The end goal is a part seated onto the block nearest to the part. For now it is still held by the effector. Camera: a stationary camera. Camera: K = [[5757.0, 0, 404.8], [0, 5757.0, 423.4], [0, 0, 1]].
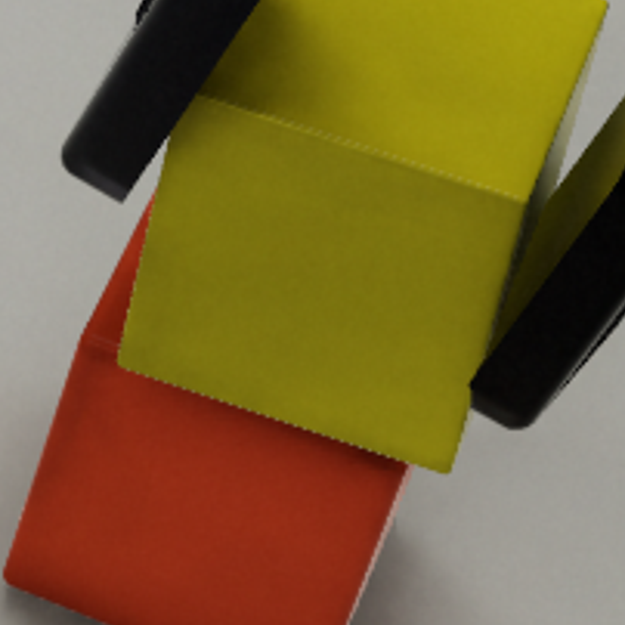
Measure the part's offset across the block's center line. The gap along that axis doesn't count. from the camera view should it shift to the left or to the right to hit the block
to the left

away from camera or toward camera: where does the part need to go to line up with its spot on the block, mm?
away from camera, 5 mm

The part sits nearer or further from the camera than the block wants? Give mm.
Nearer, 5 mm.

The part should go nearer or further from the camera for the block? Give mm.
Further, 5 mm.

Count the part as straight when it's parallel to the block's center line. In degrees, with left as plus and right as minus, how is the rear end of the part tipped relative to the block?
+3.4°
